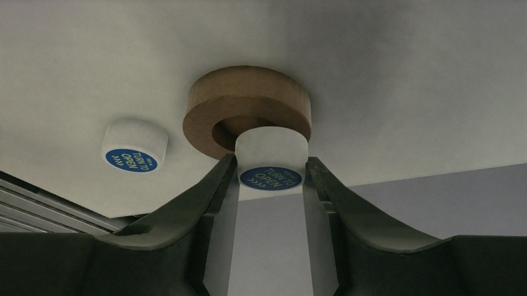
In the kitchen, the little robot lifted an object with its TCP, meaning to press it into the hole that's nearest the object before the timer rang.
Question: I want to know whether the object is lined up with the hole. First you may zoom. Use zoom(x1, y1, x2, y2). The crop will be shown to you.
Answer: zoom(160, 40, 400, 280)
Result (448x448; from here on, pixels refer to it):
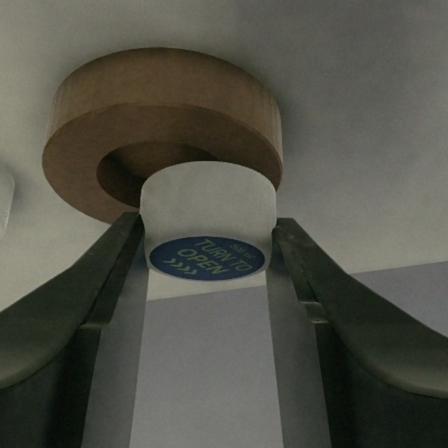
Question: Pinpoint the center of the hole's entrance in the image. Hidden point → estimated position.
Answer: (162, 179)
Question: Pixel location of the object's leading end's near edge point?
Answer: (211, 160)
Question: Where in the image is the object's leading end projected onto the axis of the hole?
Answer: (161, 200)
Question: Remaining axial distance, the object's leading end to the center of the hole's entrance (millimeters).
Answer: 6 mm
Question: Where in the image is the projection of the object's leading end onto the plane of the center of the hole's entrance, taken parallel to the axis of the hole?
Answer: (208, 173)
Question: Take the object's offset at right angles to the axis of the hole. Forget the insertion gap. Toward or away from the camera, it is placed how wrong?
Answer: Too much toward the camera
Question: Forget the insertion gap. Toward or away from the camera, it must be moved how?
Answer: Away from the camera
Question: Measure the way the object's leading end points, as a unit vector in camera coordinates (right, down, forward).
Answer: [0.03, -0.89, 0.46]
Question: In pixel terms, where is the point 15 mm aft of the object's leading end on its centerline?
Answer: (207, 256)
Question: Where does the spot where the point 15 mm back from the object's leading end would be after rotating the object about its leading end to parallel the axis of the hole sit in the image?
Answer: (207, 255)
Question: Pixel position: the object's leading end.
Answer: (208, 195)
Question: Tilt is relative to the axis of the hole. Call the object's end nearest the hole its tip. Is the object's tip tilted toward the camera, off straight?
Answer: Yes.
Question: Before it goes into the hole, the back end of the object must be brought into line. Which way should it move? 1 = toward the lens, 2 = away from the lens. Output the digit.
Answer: 1
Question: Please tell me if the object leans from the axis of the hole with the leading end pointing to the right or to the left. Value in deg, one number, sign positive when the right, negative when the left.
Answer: 0
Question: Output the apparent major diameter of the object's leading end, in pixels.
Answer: 134 px
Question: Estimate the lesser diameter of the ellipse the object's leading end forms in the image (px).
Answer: 63 px
